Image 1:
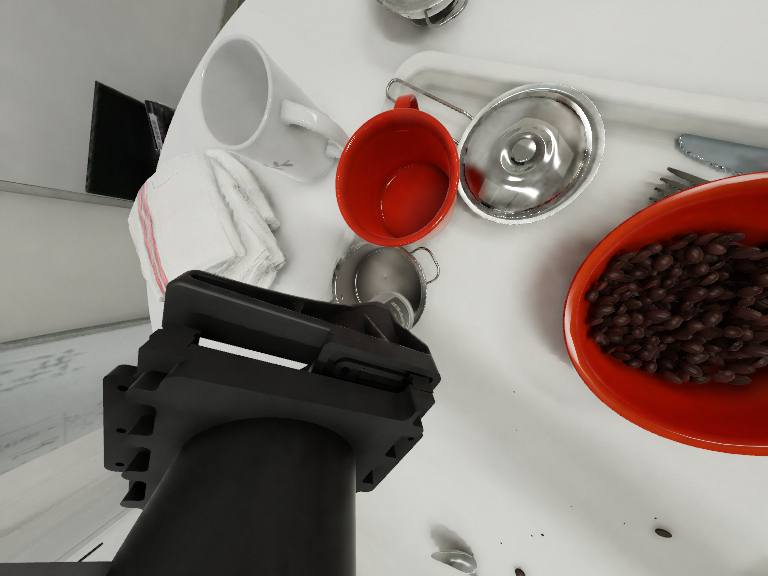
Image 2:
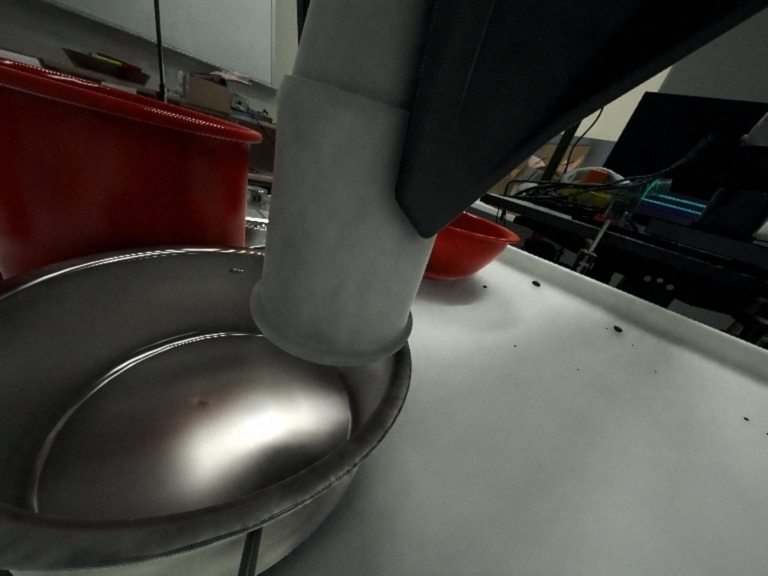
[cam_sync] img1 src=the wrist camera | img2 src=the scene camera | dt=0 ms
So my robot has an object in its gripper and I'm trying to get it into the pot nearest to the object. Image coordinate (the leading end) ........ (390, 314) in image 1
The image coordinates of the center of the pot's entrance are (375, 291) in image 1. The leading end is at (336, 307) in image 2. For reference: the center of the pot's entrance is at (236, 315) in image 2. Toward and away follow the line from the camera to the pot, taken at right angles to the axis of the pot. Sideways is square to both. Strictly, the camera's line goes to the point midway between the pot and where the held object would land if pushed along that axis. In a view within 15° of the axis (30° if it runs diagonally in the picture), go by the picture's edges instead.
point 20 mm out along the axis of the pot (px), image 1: (367, 294)
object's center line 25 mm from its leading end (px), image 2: (354, 228)
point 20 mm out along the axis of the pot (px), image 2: (239, 245)
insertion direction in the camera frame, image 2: [-0.27, 0.87, 0.42]
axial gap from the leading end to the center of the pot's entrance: 5 mm
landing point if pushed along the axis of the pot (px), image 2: (333, 320)
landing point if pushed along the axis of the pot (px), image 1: (392, 313)
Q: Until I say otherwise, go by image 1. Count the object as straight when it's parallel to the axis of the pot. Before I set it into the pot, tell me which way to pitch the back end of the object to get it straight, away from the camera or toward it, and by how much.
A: Toward the camera by 6°
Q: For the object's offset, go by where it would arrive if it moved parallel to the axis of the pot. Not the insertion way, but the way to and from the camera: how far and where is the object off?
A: 4 mm too close to the camera
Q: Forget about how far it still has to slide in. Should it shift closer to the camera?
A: No
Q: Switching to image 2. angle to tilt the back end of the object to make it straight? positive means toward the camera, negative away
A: -6°
